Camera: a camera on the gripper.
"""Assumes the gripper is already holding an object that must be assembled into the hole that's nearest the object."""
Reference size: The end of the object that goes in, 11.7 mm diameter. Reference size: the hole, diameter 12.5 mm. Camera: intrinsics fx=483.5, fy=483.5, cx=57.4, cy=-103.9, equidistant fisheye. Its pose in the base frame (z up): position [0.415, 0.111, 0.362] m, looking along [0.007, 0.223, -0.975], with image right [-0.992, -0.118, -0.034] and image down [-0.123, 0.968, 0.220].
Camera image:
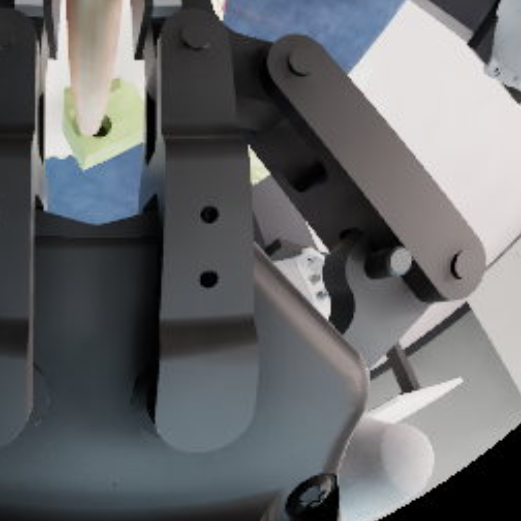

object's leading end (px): (89,126)
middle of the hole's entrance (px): (98,124)
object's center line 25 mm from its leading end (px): (89,106)
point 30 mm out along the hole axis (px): (104,103)
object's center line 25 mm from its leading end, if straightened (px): (93,109)
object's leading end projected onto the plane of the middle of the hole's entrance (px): (88,128)
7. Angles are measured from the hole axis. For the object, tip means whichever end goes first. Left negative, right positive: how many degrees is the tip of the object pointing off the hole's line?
4°
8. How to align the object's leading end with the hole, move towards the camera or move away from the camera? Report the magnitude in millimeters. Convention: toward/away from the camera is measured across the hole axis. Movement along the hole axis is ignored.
3.0 mm away
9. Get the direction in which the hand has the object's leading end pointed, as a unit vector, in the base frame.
[-0.12, 0.86, -0.50]
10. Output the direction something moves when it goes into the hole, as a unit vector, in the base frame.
[-0.07, 0.84, -0.54]
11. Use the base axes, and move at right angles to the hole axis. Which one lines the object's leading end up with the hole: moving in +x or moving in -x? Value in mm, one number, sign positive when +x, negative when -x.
-4.2
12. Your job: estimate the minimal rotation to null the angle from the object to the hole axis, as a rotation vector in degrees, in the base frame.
[-3, -2, -3]
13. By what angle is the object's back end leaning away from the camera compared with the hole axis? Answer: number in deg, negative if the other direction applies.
2
